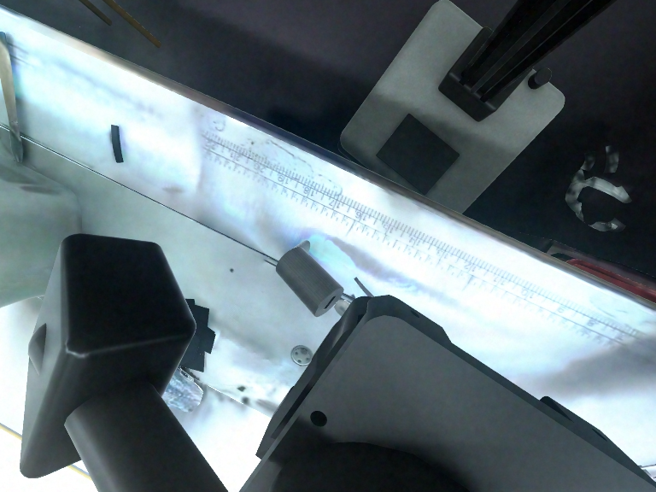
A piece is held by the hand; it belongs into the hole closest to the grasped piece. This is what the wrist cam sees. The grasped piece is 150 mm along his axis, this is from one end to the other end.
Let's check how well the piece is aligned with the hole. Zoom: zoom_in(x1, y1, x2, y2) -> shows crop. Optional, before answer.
zoom_in(280, 240, 380, 340)
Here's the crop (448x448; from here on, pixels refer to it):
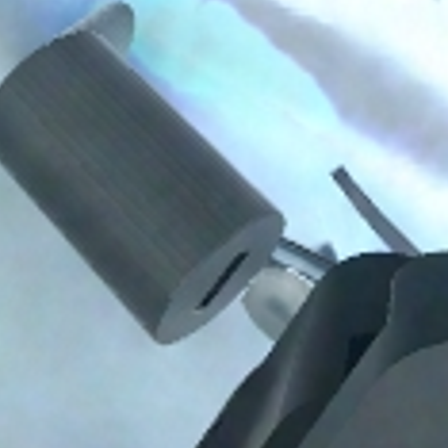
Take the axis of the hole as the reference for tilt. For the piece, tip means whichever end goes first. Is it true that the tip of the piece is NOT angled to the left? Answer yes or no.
no
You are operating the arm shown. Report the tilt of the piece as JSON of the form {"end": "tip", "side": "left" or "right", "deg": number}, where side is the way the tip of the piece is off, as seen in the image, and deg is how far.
{"end": "tip", "side": "left", "deg": 6}
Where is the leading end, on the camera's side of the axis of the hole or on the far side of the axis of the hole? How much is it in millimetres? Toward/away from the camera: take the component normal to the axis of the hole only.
Hard to tell from this view: probably between 7.0 mm to the camera's side and 3.0 mm to the far side. A closer look or another angle would help.
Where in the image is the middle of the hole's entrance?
(222, 280)
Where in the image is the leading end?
(254, 280)
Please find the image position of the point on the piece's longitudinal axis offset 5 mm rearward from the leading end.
(278, 301)
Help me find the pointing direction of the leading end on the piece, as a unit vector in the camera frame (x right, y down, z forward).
[-0.76, -0.56, 0.34]
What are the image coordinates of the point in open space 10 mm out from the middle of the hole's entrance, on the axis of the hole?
(265, 325)
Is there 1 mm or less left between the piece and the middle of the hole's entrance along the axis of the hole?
no
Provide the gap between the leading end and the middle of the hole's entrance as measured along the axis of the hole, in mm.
3.8 mm
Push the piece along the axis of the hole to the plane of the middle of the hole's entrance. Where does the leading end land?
(238, 264)
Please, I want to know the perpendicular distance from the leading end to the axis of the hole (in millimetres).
3.6 mm
